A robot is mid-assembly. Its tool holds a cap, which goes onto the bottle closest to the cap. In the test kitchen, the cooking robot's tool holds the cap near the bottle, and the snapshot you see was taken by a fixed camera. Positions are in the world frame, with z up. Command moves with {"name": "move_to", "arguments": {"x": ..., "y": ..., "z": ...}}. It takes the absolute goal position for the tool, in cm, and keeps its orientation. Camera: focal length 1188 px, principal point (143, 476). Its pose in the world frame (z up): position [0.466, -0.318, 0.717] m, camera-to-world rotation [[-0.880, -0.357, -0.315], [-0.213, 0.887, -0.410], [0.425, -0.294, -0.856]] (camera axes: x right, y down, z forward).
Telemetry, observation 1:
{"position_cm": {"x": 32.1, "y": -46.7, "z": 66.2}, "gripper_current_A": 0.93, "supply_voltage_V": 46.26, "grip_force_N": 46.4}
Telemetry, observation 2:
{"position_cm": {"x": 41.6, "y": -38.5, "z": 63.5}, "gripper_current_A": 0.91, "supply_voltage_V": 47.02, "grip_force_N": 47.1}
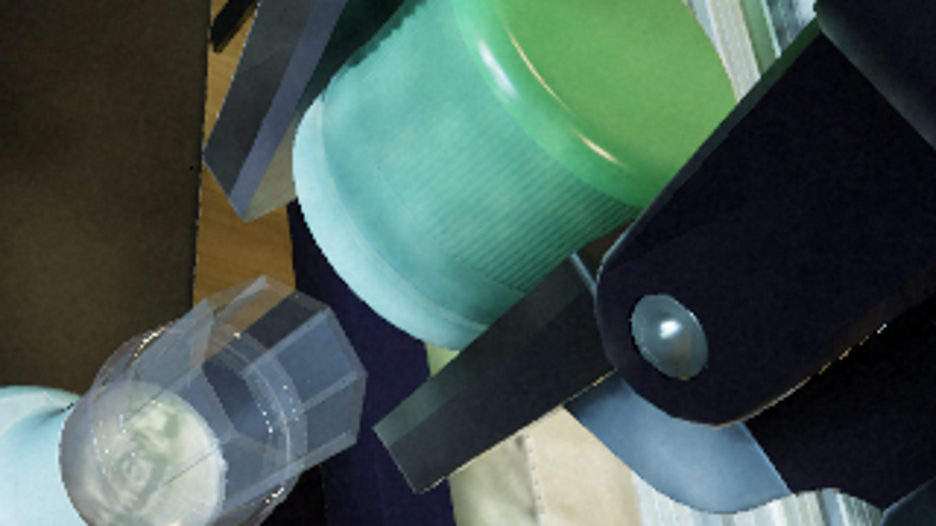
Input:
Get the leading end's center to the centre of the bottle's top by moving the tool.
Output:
{"name": "move_to", "arguments": {"x": 41.4, "y": -38.2, "z": 61.0}}
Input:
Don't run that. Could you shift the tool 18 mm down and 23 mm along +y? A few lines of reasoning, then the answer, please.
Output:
Now at {"x": 41.6, "y": -38.5, "z": 63.5}
Move by {"x": 0.0, "y": 2.3, "z": -1.8}
x: 41.6 + 0.0 = 41.6
y: -38.5 + 2.3 = -36.2
z: 63.5 - 1.8 = 61.7
Final answer: {"name": "move_to", "arguments": {"x": 41.6, "y": -36.2, "z": 61.7}}
